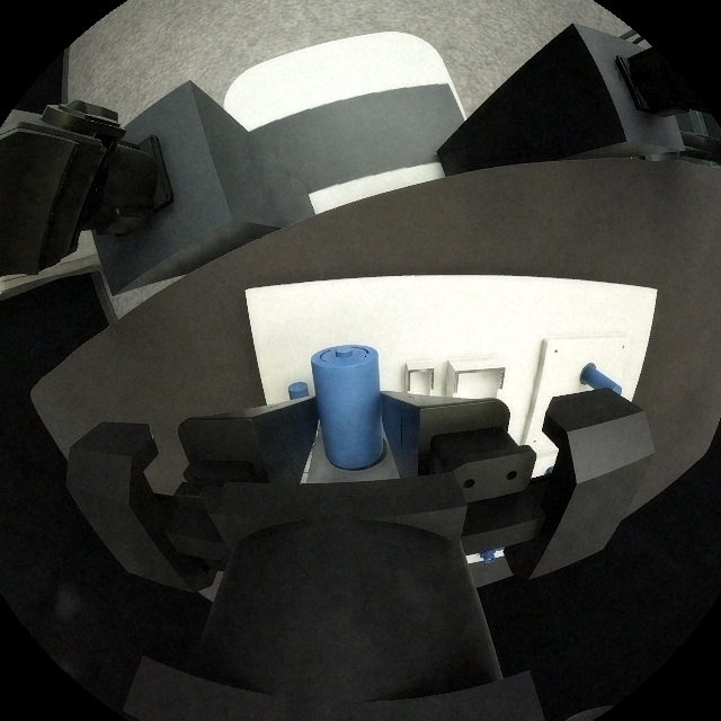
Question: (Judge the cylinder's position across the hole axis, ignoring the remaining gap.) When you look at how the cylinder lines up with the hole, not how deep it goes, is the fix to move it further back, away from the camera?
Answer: Yes
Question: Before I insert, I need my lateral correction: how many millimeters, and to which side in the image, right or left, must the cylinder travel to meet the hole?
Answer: 1.7 mm, right
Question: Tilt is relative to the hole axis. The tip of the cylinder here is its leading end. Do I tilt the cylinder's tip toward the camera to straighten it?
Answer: No.
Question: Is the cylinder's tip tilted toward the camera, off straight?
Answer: Yes.
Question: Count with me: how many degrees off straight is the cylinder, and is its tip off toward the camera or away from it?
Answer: 3 degrees, toward the camera.
